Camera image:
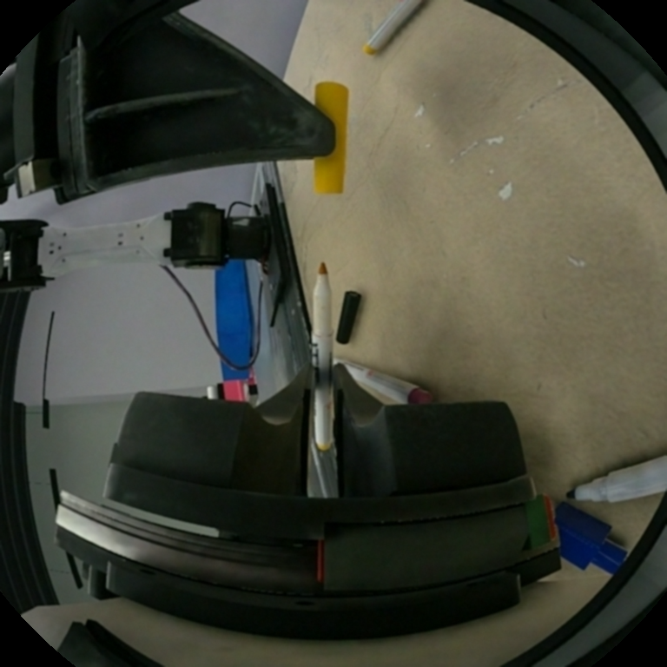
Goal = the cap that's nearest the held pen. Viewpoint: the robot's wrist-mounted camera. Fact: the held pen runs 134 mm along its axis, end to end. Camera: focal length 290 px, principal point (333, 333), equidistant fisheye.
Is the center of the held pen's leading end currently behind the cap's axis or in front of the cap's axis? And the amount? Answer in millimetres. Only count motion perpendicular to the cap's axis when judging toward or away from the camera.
Unclear from this view: somewhere between 7.0 mm in front and 10.0 mm behind. A closer look or another angle would help.
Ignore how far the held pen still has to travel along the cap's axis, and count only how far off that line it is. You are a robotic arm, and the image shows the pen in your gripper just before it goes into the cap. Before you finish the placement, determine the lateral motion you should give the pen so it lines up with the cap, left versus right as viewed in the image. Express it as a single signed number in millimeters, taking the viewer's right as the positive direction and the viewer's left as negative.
+1.7 mm
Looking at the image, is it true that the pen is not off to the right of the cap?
Yes
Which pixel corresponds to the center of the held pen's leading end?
(322, 262)
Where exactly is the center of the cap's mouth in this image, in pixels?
(328, 192)
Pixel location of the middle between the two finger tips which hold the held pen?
(324, 359)
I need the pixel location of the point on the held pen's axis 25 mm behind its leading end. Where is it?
(323, 314)
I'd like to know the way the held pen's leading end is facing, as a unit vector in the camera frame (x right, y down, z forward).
[0.02, -0.79, -0.61]
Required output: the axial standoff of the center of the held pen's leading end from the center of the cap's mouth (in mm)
27.1 mm
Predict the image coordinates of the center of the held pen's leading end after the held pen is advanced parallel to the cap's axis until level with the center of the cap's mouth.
(324, 193)
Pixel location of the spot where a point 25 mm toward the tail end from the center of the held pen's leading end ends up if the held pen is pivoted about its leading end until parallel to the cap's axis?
(322, 317)
